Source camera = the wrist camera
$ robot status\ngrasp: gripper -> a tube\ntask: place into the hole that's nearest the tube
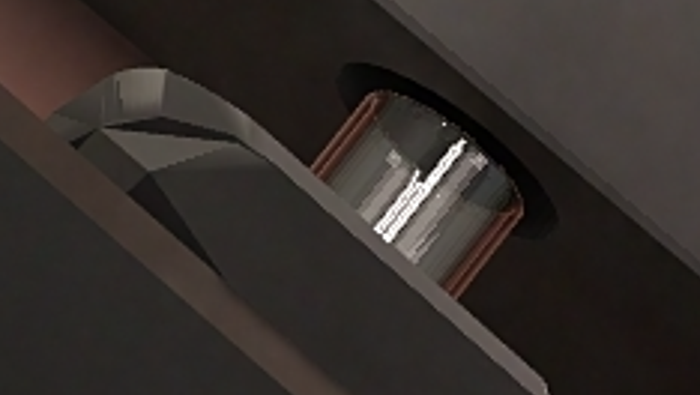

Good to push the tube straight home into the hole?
Yes. It's lined up and straight, so slide it straight in.
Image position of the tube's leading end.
(445, 154)
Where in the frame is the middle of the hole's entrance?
(445, 152)
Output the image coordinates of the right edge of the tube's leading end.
(522, 214)
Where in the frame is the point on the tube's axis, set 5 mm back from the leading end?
(396, 216)
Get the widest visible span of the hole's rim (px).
273
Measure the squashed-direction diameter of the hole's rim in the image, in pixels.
84
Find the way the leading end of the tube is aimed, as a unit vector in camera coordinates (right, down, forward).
[0.61, -0.75, 0.26]
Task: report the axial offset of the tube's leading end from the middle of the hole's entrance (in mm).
0.2
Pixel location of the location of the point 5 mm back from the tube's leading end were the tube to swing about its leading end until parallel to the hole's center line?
(397, 217)
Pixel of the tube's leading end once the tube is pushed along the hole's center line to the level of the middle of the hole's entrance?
(447, 152)
